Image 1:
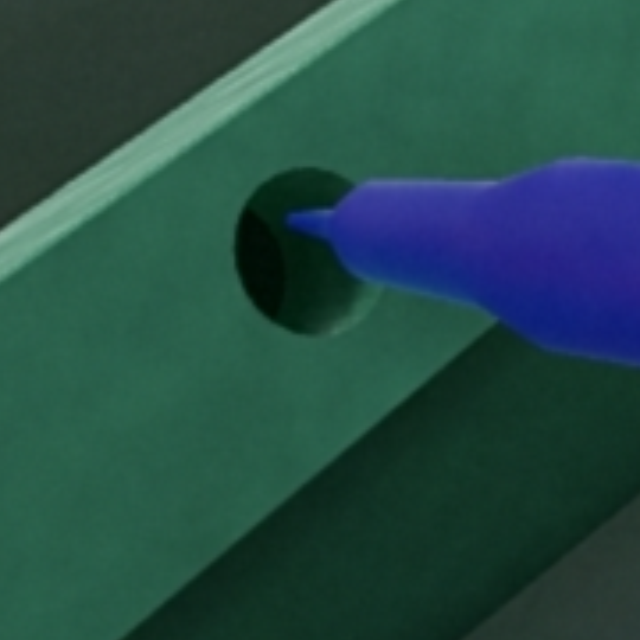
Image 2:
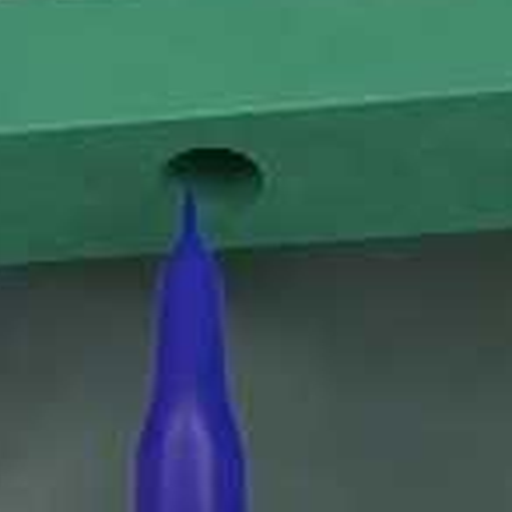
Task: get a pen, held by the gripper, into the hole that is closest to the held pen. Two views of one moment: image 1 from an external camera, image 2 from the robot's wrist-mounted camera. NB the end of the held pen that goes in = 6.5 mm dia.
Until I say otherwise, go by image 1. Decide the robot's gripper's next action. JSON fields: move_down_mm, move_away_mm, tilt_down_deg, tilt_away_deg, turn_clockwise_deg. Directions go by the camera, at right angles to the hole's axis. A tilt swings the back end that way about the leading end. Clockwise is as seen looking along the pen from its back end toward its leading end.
{"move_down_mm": 2.2, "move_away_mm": 2.7, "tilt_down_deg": -12, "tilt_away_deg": -4, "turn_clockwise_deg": 0}
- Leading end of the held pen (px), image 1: (292, 220)
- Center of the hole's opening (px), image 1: (312, 251)
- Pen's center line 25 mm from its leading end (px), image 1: (549, 252)
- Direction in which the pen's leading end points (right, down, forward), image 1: [-0.71, -0.09, 0.70]
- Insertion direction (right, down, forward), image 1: [-0.62, 0.09, 0.78]
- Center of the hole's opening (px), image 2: (210, 182)
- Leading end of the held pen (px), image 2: (189, 191)
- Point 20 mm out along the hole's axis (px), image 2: (207, 348)
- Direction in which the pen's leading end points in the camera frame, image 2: [0.00, -0.92, 0.39]
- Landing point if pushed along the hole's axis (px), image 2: (190, 164)
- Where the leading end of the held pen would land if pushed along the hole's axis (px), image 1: (266, 226)

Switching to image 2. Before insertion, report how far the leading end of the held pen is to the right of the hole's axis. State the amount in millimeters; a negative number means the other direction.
-2
